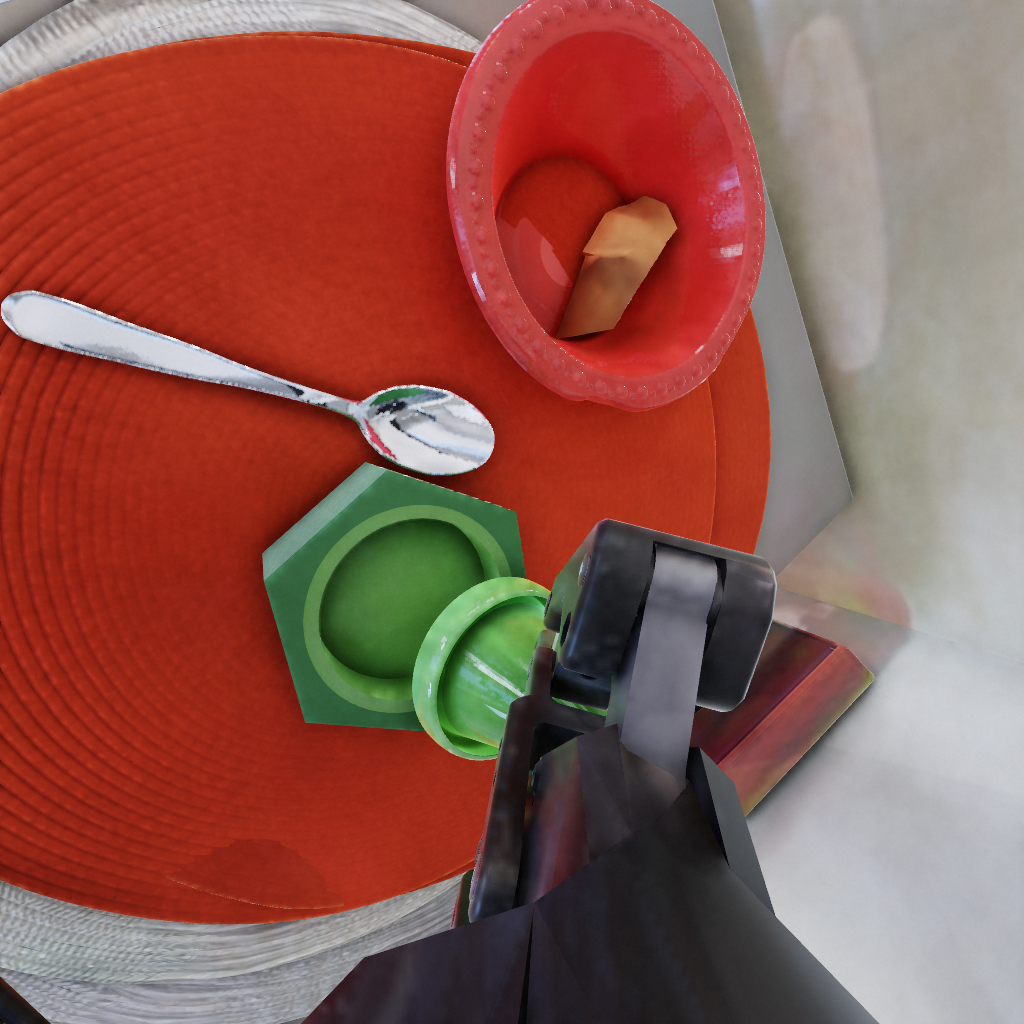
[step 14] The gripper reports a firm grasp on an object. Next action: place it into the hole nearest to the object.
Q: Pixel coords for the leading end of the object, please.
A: (493, 662)
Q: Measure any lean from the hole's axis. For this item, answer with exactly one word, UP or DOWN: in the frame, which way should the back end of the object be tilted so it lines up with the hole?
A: UP
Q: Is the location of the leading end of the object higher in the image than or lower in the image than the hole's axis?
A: Lower
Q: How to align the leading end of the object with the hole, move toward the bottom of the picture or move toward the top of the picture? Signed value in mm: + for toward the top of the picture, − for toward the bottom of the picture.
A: 22
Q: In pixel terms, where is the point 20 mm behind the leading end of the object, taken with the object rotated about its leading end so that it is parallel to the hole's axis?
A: (516, 685)
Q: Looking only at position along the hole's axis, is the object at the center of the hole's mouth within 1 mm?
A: No
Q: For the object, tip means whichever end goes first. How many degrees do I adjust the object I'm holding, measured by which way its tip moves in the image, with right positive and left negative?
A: 9°
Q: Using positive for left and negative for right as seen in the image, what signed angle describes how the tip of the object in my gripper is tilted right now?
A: 9°
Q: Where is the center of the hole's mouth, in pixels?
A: (417, 611)
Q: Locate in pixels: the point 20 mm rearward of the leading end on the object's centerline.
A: (523, 685)
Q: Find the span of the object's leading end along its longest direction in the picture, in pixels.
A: 185 px
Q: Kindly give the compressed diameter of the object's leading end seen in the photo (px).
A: 133 px
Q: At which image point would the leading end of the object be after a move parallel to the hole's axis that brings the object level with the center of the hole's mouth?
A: (482, 651)
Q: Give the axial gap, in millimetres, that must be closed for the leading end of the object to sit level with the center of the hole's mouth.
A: 11 mm
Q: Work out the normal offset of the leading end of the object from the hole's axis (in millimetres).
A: 34 mm
